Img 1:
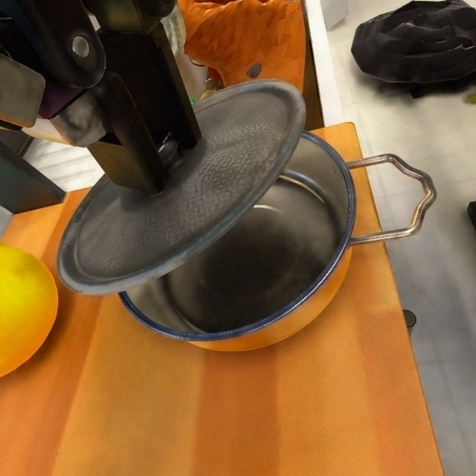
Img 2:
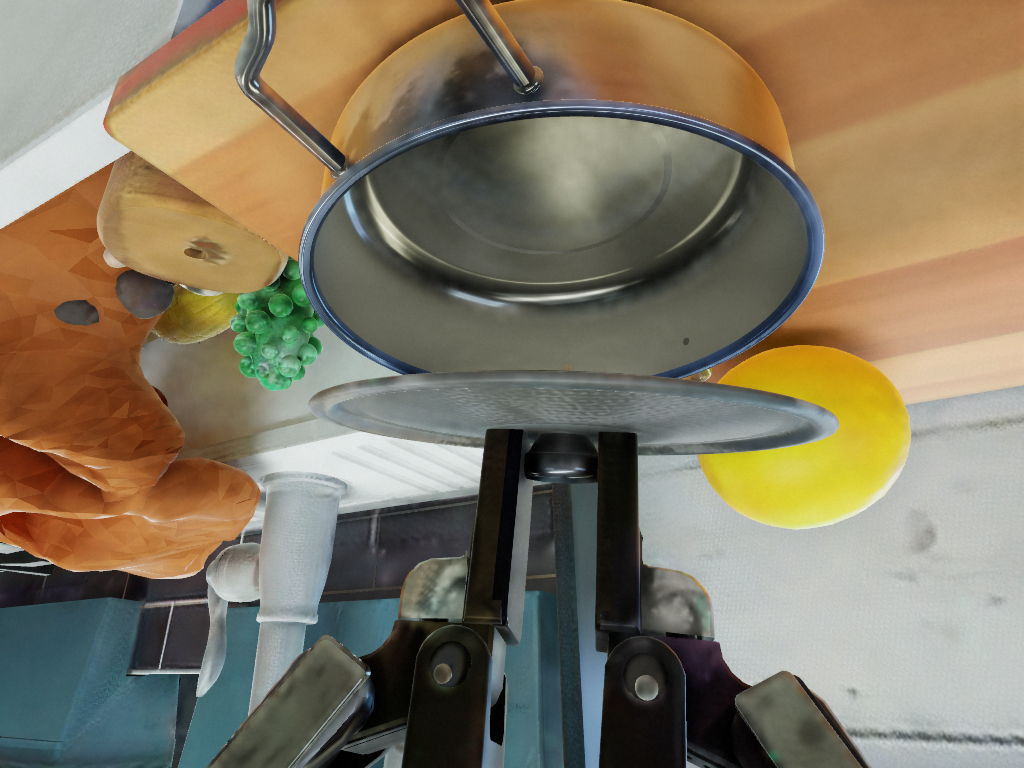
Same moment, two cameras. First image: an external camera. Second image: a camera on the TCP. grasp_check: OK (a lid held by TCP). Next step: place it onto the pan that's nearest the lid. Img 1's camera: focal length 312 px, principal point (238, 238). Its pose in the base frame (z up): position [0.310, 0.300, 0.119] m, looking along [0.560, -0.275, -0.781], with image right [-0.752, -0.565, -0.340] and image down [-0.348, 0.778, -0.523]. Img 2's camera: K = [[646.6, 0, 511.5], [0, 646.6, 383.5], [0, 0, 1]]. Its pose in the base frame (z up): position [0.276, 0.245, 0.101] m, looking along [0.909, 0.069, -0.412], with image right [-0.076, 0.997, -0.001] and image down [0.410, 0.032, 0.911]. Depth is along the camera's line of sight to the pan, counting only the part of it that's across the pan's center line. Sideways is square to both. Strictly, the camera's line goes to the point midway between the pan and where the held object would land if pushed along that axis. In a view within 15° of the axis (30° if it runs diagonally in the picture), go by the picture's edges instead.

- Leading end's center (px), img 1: (172, 173)
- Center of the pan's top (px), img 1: (219, 210)
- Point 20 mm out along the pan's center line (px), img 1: (196, 175)
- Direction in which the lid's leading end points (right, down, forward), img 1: [0.49, 0.61, 0.62]
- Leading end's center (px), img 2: (564, 418)
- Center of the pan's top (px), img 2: (555, 304)
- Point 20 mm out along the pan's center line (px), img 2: (558, 395)
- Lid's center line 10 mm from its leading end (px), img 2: (563, 467)
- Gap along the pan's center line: 20.5 mm
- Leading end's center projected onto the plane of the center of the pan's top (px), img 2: (561, 329)
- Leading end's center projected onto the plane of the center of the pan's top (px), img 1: (197, 208)

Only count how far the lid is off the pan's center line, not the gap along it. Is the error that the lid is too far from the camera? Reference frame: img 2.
Yes

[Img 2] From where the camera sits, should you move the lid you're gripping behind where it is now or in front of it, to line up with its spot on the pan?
In front

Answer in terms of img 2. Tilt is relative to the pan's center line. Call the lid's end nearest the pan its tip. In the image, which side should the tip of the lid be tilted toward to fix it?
Left

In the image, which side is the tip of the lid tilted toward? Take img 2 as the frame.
Right

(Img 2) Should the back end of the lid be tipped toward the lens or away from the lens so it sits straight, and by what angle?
Toward the lens, 13°

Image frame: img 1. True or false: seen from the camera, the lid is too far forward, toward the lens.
False

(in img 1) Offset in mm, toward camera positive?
-8.1 mm

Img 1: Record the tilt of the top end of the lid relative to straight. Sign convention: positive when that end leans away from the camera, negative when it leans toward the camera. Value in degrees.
13°

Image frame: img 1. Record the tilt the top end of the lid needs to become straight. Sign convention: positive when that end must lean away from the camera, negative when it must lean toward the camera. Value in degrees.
-13°
